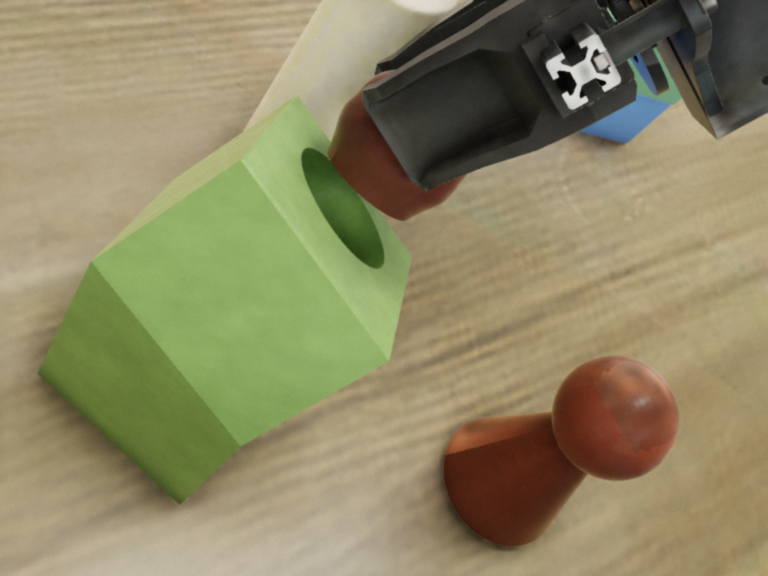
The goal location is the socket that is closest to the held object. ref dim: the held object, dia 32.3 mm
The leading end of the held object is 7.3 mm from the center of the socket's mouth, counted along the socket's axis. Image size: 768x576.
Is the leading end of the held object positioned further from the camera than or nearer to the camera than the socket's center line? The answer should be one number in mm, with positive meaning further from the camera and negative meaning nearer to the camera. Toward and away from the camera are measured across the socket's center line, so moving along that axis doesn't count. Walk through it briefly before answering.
Leading end at (369, 183), socket at (344, 207)
Gap along the axis ≈ 7.3 mm
Pushed straight in, it lands at (343, 199)
Its miss has a component of 4.3 px further from the camera
Scale that way ≈ 1.21 px/mm
Offset = 4.3 / 1.21 = 3.6 mm
So: 3.6
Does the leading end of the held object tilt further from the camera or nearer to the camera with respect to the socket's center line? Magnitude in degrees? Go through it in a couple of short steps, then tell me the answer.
Leading end at (369, 183)
10 mm back along its center line: (396, 152)
If it were straight, that would be at (404, 161)
The difference has a component of 0.2 px nearer to the camera
At about 0.94 px/mm, that's 0.2 / 0.94 = 0.2 mm
Its rear end leans asin(0.2 / 10) = 1° that way, so its leading end points further from the camera
So: 1° further
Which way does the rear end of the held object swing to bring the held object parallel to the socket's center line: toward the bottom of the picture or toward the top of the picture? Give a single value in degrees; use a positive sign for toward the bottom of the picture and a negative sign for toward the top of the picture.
15
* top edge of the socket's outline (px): (306, 148)
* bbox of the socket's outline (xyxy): [301, 147, 384, 268]
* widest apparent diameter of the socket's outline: 141 px
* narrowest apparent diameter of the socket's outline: 40 px
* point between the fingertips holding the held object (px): (390, 129)
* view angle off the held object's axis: 75°
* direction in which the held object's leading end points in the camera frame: [-0.65, 0.69, 0.33]
